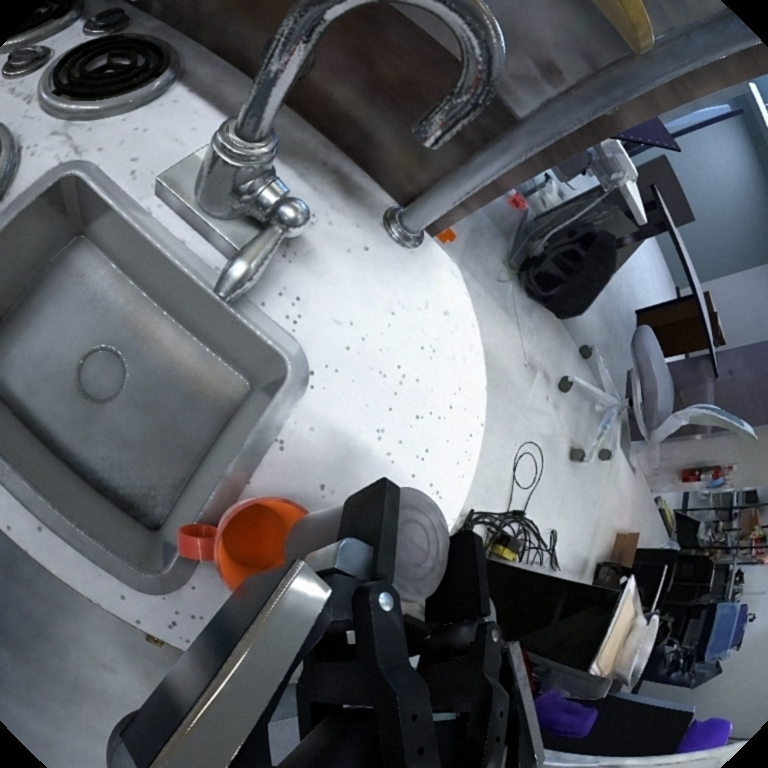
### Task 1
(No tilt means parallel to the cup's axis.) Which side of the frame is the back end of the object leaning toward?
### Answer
Right

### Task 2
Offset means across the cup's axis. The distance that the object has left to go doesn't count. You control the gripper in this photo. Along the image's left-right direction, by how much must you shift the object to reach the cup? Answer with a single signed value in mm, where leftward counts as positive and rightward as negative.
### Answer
+21.7 mm

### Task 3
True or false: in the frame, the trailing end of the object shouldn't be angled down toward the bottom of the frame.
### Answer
False

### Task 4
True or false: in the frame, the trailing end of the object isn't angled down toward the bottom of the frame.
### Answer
True

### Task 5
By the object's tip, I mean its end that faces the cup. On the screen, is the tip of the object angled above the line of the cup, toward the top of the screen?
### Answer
No

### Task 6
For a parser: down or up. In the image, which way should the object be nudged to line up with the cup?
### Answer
down

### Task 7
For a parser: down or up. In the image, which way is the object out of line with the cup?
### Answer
up
